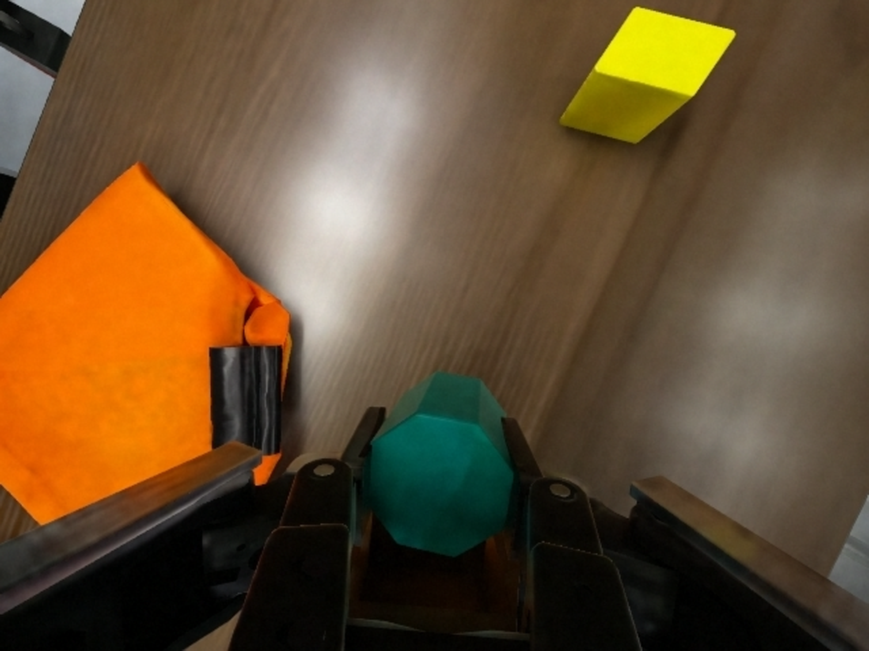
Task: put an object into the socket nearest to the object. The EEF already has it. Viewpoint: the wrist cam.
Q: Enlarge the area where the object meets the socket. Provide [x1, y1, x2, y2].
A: [230, 271, 610, 651]
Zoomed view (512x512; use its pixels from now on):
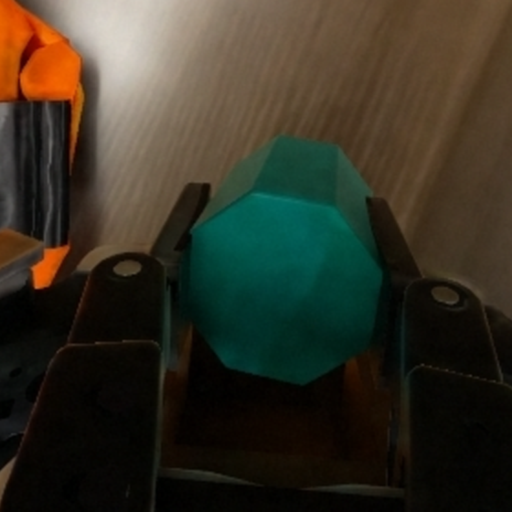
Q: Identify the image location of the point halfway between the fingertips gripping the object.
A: (284,223)
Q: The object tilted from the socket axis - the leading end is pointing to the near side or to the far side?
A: Far side
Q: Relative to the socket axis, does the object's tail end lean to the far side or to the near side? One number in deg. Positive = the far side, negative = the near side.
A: -7
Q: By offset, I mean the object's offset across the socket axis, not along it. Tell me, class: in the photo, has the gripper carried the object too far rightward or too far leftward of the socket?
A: It has carried it too far rightward.
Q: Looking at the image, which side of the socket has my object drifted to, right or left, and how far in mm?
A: Right, 0.7 mm
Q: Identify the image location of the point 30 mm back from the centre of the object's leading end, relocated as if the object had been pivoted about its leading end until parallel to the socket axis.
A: (289,188)
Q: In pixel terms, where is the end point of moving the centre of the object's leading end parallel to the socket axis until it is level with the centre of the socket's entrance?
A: (273,361)
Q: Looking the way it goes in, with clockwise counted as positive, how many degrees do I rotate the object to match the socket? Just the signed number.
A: -7
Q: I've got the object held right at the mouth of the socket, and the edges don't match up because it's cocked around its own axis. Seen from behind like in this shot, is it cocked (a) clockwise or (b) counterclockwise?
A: a
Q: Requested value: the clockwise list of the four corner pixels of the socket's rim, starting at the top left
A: (193,314), (348,329), (382,463), (151,441)
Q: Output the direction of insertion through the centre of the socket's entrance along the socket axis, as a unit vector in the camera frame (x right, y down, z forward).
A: [-0.09, 1.00, 0.04]
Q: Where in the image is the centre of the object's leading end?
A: (277,315)
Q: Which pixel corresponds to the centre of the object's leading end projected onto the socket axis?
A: (273,325)
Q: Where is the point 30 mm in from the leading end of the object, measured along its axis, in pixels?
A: (296,194)
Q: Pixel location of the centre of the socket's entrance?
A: (269,374)
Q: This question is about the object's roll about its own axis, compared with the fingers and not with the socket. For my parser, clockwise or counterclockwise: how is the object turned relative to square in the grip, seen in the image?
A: clockwise
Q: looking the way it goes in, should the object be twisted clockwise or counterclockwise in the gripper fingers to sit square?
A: counterclockwise
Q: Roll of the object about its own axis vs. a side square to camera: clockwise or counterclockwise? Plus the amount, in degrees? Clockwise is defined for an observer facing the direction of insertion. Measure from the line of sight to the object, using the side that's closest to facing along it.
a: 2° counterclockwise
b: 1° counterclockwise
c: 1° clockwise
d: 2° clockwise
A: d
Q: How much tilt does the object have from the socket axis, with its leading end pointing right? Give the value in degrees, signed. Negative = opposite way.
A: -3
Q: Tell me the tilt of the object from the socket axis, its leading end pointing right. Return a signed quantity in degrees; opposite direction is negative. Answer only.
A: -3
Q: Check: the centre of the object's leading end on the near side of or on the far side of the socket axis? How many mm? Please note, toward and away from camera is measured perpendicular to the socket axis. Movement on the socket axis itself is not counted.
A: Far side, 4.8 mm
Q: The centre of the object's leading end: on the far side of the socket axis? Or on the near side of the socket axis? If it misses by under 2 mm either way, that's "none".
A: Far side
